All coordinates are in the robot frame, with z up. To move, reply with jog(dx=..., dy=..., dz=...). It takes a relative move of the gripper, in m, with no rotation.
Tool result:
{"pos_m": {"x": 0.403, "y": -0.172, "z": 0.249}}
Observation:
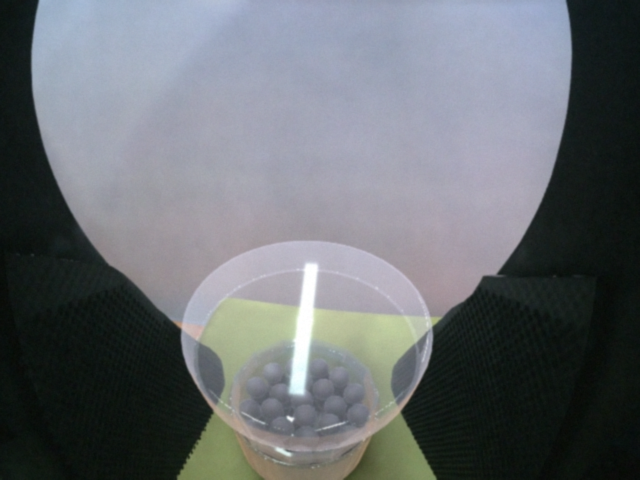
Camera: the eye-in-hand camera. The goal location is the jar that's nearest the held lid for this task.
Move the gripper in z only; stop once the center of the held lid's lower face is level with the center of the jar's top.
jog(dx=0.000, dy=0.000, dz=-0.034)

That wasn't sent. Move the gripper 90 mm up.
jog(dx=0.000, dy=0.000, dz=0.090)
